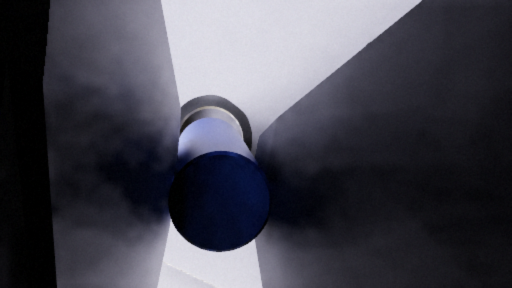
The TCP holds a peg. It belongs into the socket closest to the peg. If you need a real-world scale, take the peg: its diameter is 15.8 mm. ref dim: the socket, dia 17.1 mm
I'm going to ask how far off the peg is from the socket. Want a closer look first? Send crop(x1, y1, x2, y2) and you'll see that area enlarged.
crop(100, 60, 290, 250)
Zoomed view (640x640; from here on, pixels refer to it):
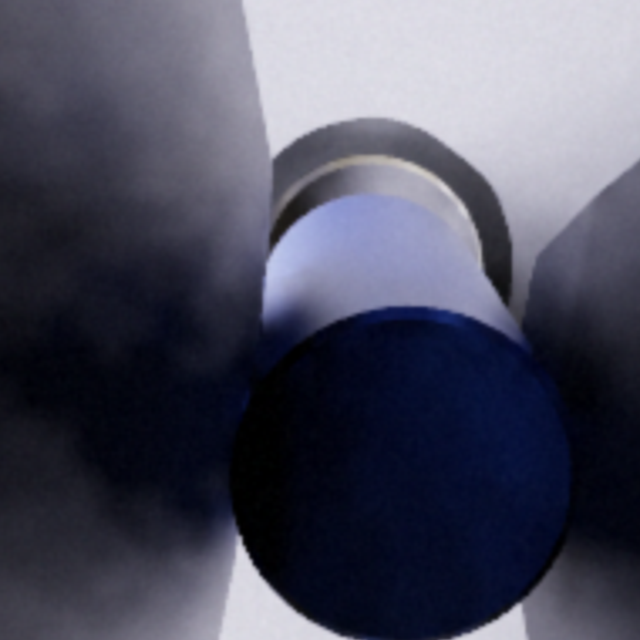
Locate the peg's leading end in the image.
(372, 302)
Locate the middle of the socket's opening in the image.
(369, 267)
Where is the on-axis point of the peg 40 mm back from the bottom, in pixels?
(398, 434)
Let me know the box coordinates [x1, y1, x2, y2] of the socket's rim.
[255, 155, 482, 379]
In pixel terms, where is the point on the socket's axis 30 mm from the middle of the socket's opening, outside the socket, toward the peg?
(357, 250)
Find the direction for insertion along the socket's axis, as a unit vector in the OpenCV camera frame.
[-0.06, 0.02, 1.00]
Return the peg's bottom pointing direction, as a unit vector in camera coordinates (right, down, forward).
[-0.12, -0.15, 0.98]
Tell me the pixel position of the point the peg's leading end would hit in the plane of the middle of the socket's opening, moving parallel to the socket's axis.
(374, 304)
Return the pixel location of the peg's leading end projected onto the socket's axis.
(367, 263)
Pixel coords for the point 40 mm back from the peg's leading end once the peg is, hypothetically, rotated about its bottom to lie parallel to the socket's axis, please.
(354, 292)
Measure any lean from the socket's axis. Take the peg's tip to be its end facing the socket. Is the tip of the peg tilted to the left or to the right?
The tip is tilted to the left.
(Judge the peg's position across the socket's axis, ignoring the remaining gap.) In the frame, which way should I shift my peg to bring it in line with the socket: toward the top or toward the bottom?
top
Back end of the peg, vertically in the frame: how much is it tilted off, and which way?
10°, down
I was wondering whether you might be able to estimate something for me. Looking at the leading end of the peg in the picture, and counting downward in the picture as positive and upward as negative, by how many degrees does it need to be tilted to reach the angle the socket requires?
+10°
